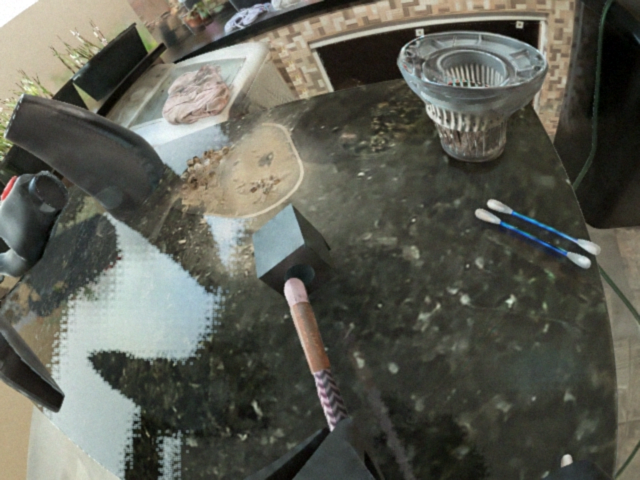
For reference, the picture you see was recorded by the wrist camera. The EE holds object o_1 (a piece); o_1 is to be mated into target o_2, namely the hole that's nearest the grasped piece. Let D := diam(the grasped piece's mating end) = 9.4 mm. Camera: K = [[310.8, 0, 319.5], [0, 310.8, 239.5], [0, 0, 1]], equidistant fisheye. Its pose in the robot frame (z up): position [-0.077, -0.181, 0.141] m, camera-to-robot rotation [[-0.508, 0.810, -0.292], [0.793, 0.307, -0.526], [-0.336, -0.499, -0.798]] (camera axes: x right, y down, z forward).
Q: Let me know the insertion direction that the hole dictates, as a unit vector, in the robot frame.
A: [-0.57, -0.78, -0.26]
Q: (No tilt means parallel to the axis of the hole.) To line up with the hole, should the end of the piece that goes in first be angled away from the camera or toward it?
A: away
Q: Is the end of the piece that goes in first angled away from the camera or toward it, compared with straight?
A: toward
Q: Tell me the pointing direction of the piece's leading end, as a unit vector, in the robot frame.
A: [-0.60, -0.80, -0.09]
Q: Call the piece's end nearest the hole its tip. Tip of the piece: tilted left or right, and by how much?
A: Left by 2°
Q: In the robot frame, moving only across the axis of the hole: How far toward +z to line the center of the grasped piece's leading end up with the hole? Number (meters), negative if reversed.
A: -0.0035
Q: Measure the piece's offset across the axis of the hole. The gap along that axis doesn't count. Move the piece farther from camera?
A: Yes
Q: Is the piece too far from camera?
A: No
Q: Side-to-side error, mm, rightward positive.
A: -4.0 mm
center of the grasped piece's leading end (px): (291, 279)
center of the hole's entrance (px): (299, 276)
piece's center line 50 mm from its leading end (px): (324, 380)
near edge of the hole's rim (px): (296, 264)
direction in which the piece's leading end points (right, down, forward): [-0.30, -0.68, 0.67]
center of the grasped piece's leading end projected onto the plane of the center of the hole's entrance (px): (290, 274)
